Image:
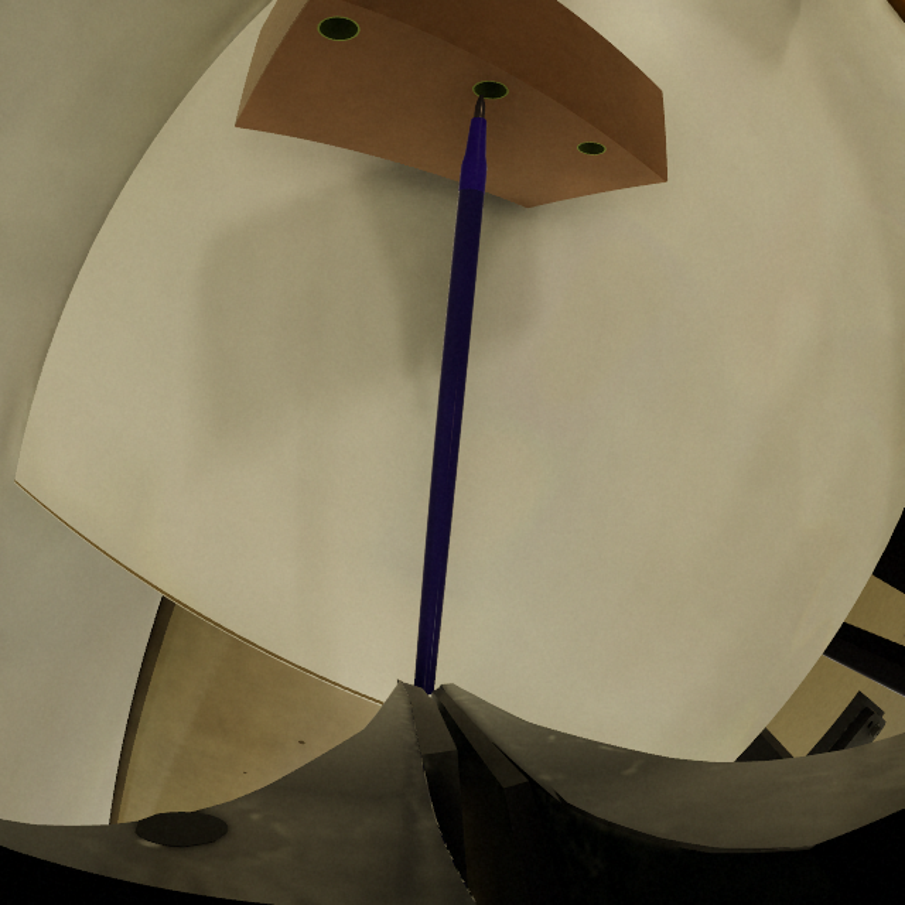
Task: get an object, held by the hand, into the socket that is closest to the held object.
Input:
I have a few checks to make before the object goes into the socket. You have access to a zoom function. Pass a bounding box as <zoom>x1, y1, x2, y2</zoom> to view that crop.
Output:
<zoom>390, 10, 600, 220</zoom>
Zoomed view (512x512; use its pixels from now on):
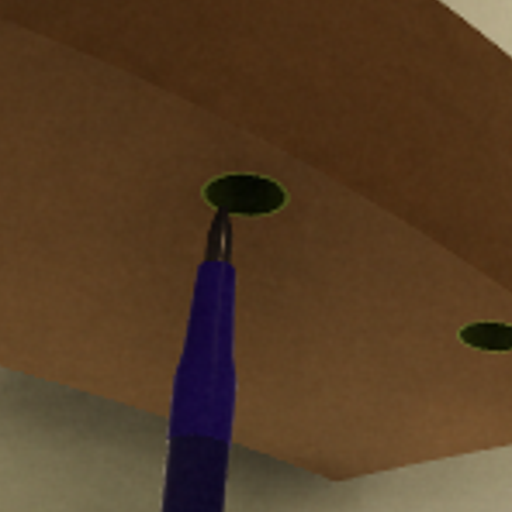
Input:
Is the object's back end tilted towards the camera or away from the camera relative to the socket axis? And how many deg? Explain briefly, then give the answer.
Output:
Leading end at (223,208)
20 mm back along its center line: (197,452)
If it were straight, that would be at (205,453)
The difference has a component of 0.1 px away from the camera
At about 5.19 px/mm, that's 0.1 / 5.19 = 0.0 mm
Its back end leans asin(0.0 / 20) = 0° that way
So: 0°
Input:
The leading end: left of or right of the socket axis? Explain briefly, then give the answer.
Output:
Leading end at (223,208), socket at (245,195)
Gap along the axis ≈ 2.7 mm
Pushed straight in, it lands at (225,179)
Its miss has a component of 21.0 px left
Scale that way ≈ 14.26 px/mm
Offset = 21.0 / 14.26 = 1.5 mm
So: Left
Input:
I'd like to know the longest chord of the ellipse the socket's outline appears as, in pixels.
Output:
81 px
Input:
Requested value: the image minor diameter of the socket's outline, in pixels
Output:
40 px
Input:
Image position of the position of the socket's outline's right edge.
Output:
(285,198)
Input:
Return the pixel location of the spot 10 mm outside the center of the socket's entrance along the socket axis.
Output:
(237,305)
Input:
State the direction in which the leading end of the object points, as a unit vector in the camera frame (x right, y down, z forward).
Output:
[0.10, -0.97, -0.20]
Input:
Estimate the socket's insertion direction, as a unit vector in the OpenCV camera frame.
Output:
[0.07, -0.98, -0.20]
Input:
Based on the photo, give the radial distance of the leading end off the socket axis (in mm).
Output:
2.5 mm
